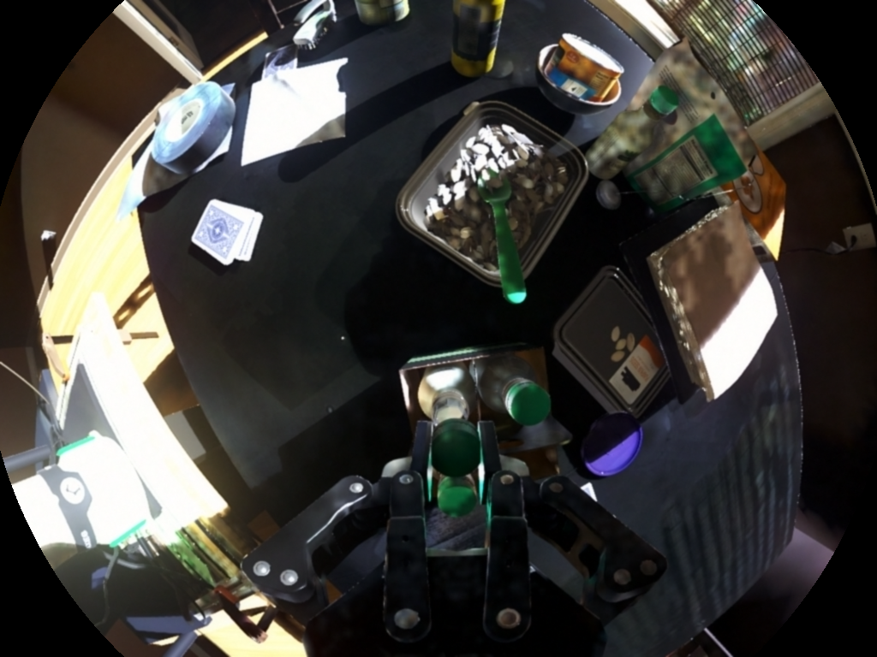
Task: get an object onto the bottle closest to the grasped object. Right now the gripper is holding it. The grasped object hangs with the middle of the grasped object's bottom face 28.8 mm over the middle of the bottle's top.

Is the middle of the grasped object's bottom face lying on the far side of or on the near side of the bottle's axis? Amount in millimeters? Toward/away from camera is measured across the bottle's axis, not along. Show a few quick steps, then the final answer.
Leading end at (455, 440), bottle at (450, 420)
Gap along the axis ≈ 28.8 mm
Pushed straight on, it lands at (453, 422)
Its miss has a component of 2.7 px to the far side
Scale that way ≈ 1.57 px/mm
Offset = 2.7 / 1.57 = 1.7 mm
So: far side, 1.7 mm
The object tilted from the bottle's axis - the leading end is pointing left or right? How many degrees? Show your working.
Leading end at (455, 440)
10 mm back along its center line: (455, 448)
If it were straight, that would be at (456, 447)
The difference has a component of 0.6 px left
At about 2.1 px/mm, that's 0.6 / 2.1 = 0.3 mm
Its tail end leans asin(0.3 / 10) = 2° that way, so its leading end points right
So: right, 2 deg
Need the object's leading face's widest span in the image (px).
49 px
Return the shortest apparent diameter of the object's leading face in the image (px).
44 px
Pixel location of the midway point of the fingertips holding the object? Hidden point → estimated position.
(455, 435)
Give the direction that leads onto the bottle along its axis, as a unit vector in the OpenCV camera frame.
[0.01, -0.02, 1.00]
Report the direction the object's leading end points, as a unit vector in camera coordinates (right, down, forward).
[0.04, -0.06, 1.00]
